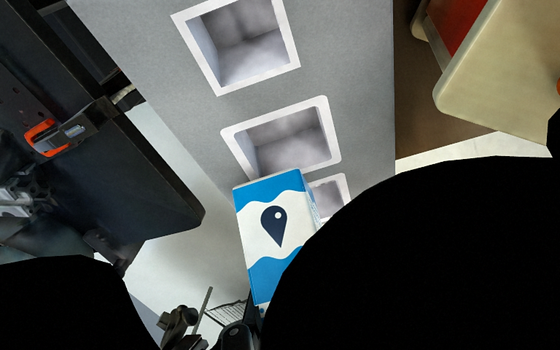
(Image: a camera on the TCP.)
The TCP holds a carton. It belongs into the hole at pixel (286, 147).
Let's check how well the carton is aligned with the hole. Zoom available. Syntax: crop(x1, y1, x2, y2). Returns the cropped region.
crop(120, 60, 370, 310)
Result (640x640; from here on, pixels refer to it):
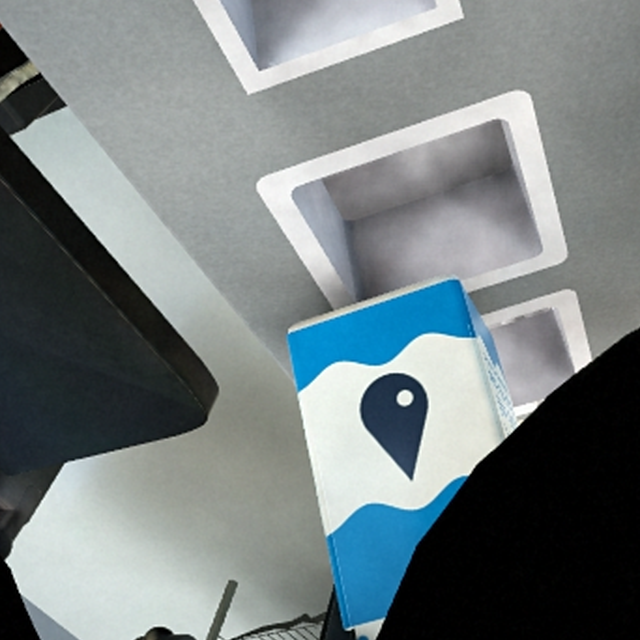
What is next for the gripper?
Tilt the carton's back end 11° closer to the camera, pivoting on its leading end. Twist it 2° clockwise, as seen from its back end. Move the carton 12 mm right and 25 mm closer to the camera. Then guide it straight in.
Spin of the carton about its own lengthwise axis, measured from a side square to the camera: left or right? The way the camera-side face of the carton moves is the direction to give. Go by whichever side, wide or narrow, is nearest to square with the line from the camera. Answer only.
Left
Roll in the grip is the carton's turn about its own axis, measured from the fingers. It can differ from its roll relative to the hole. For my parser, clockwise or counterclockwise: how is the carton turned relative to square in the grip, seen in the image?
counterclockwise
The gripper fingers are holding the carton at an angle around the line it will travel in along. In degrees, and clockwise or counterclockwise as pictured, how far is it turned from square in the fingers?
2 degrees, counterclockwise
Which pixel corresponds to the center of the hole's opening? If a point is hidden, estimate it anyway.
(426, 224)
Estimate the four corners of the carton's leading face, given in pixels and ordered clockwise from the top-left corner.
(283, 324), (452, 265), (487, 328), (344, 376)
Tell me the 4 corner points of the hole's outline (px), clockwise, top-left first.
(286, 189), (507, 114), (544, 254), (360, 312)
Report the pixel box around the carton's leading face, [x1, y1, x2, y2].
[283, 265, 487, 376]
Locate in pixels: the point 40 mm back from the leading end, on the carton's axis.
(434, 494)
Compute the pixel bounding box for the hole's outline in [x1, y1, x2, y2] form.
[286, 114, 544, 312]
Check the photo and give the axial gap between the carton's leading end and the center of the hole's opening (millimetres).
6 mm
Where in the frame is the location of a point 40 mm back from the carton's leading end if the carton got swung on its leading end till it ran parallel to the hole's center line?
(424, 484)
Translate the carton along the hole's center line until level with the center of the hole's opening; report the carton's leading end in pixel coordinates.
(388, 305)
